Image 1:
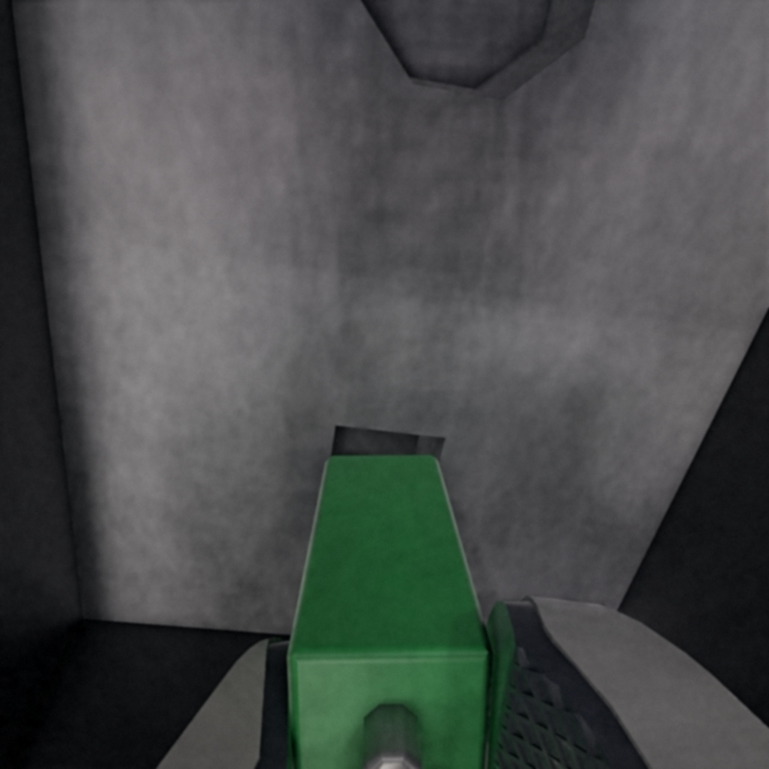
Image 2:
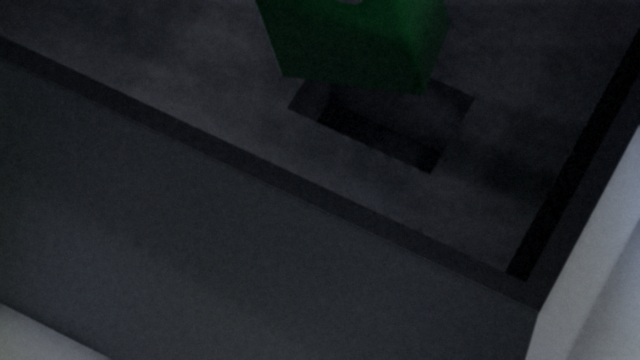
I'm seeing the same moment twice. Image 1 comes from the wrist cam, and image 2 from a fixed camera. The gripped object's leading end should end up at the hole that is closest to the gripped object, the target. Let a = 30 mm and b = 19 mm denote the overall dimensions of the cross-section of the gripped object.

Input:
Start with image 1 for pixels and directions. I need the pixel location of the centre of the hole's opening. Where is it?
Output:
[377, 497]
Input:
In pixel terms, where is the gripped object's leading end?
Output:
[381, 533]
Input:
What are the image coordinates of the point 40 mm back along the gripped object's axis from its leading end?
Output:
[387, 707]
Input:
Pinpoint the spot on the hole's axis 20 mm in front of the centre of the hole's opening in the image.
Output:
[380, 573]
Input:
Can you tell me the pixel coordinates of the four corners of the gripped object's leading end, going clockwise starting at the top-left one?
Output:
[325, 453], [437, 452], [434, 607], [329, 609]
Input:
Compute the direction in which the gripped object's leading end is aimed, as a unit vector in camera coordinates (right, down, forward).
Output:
[-0.02, -0.25, 0.97]
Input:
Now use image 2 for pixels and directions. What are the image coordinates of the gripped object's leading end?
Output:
[366, 51]
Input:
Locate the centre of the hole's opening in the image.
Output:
[381, 103]
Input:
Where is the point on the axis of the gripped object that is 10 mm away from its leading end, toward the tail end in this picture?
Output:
[356, 18]
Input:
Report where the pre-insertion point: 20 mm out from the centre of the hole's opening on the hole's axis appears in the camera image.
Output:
[388, 44]
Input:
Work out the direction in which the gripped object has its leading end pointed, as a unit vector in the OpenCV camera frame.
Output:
[0.21, 0.58, 0.79]
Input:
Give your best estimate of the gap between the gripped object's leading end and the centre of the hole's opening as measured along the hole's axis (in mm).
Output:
14.9 mm
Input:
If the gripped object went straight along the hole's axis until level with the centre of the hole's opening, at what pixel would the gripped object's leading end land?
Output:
[361, 95]
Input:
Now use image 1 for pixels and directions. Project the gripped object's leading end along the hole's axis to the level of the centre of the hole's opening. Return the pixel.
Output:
[379, 480]
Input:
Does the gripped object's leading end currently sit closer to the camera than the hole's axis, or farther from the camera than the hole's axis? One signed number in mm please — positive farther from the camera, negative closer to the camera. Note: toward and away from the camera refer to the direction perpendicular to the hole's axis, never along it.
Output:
-4.4
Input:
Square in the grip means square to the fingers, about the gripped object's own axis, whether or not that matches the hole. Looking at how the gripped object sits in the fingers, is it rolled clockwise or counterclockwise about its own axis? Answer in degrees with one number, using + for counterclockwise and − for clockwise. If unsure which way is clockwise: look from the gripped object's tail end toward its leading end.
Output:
0
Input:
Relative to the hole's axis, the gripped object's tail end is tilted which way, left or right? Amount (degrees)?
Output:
0°
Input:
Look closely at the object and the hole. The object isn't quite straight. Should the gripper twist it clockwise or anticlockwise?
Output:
clockwise
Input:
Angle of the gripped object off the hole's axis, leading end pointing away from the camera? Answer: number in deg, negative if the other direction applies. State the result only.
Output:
15
